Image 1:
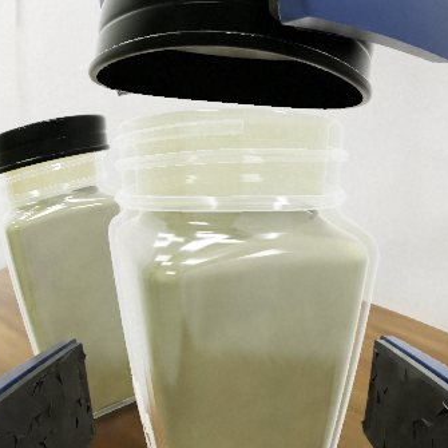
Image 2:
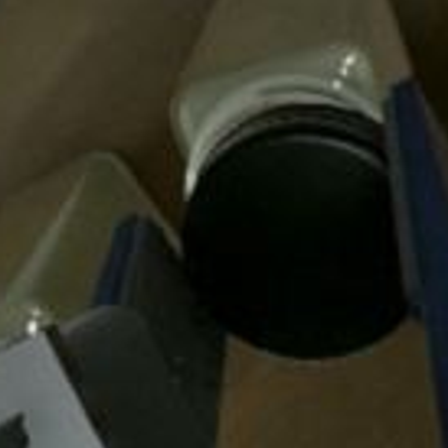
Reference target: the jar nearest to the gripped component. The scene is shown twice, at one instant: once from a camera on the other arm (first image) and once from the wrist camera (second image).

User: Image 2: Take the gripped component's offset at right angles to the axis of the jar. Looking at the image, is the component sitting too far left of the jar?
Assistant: No

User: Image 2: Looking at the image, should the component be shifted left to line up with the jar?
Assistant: Yes

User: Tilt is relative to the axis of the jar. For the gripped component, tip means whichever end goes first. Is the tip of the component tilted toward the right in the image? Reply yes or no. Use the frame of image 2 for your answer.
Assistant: yes

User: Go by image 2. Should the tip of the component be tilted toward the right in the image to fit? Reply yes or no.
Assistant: no

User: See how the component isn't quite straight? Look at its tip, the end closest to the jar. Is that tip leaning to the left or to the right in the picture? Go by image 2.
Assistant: Right

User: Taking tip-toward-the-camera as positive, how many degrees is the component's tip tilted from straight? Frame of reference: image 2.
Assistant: -6 degrees

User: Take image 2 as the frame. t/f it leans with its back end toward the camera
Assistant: true

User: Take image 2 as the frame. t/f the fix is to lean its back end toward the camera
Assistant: false
